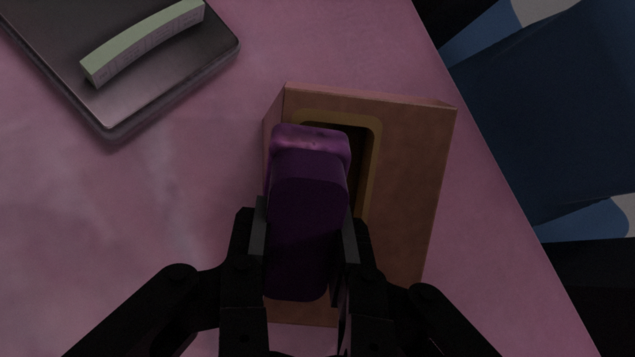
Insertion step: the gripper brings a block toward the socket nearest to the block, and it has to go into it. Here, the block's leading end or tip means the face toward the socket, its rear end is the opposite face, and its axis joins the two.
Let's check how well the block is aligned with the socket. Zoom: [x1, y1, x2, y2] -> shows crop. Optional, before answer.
[110, 30, 430, 350]
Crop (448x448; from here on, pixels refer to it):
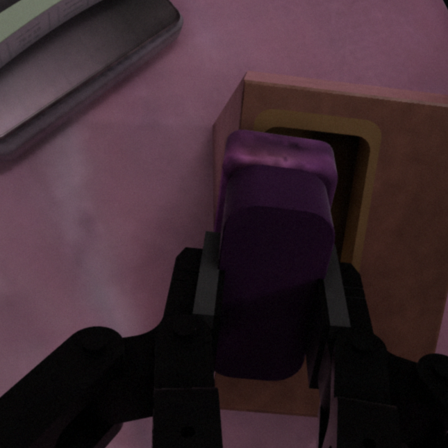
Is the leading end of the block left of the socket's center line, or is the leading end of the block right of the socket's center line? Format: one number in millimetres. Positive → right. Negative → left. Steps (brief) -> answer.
Leading end at (266, 221), socket at (304, 227)
Gap along the axis ≈ 9.2 mm
Pushed straight in, it lands at (266, 212)
Its miss has a component of 37.0 px left
Scale that way ≈ 2.95 px/mm
Offset = 37.0 / 2.95 = 12.5 mm
Answer: -12.5
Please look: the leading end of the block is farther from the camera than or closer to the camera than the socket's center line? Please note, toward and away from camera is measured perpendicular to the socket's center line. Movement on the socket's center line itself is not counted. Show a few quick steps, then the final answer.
Leading end at (266, 221), socket at (304, 227)
Gap along the axis ≈ 9.2 mm
Pushed straight in, it lands at (266, 212)
Its miss has a component of 18.0 px closer to the camera
Scale that way ≈ 2.8 px/mm
Offset = 18.0 / 2.8 = 6.4 mm
Answer: Closer
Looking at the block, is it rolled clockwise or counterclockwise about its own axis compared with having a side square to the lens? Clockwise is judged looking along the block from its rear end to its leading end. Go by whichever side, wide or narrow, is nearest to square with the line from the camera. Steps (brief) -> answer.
Across its leading end, its midline runs from (216, 215) to (314, 227)
Square to the camera, that would run from (216, 222) to (315, 219)
So it's rolled about 10° clockwise
Answer: Clockwise
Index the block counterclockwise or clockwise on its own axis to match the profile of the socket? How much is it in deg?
Counterclockwise, 2°
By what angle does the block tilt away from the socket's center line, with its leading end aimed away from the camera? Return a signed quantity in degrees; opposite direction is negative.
-14
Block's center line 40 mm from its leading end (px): (268, 301)
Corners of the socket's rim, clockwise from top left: (263, 124), (372, 137), (342, 319), (242, 310)
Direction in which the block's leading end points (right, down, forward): [-0.05, -0.52, 0.85]
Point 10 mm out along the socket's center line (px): (306, 237)
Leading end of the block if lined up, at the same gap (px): (306, 236)
